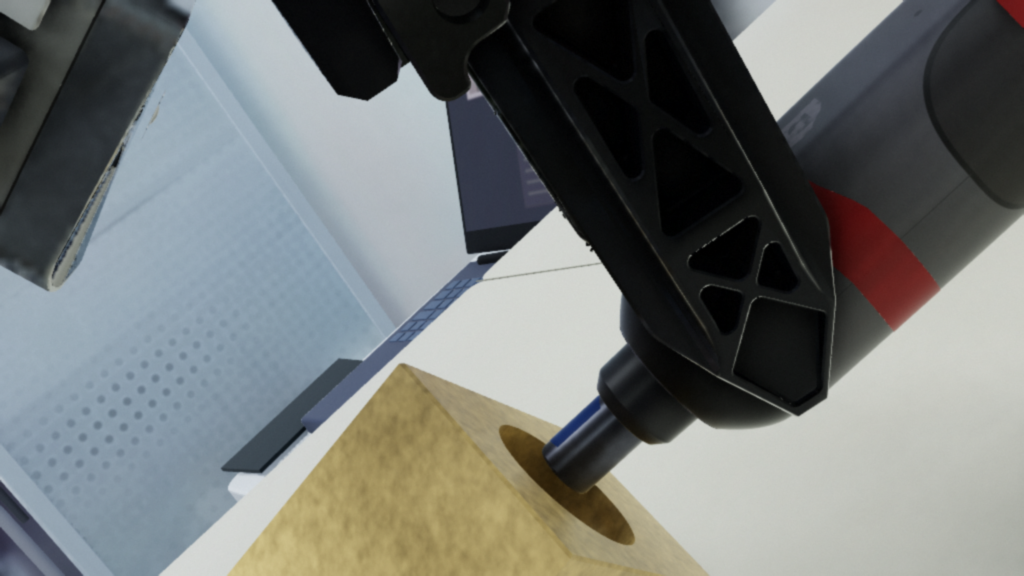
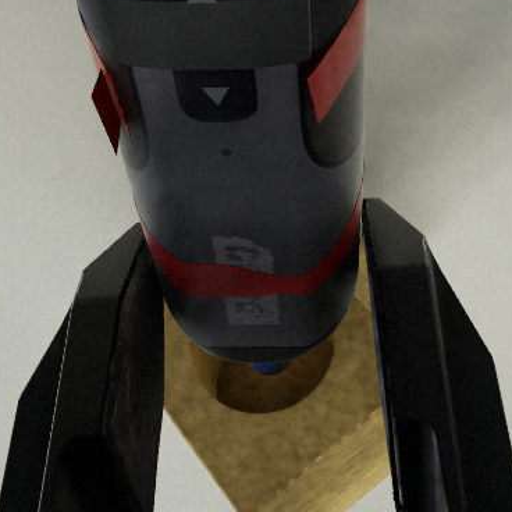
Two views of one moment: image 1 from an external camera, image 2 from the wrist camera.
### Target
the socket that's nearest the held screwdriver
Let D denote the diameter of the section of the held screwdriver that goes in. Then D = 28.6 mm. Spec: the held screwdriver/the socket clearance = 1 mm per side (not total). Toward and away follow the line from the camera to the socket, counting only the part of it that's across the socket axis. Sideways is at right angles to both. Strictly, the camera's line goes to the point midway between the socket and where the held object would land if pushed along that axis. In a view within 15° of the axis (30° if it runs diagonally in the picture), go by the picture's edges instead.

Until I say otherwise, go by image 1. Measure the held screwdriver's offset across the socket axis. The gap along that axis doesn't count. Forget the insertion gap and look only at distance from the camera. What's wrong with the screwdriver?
Too close to the camera.

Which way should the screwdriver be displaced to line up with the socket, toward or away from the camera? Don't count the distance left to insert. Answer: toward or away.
away

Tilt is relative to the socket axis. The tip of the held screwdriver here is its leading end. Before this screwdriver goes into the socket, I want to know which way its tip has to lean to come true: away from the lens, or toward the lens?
Toward the lens

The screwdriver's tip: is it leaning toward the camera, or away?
away

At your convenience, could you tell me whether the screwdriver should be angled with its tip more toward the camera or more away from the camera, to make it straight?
Toward

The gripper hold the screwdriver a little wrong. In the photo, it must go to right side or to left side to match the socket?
Right side

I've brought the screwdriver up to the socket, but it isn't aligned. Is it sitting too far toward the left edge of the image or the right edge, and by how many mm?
The left edge, 1.9 mm

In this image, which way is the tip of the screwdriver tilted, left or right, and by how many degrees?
Left, 7.2 degrees
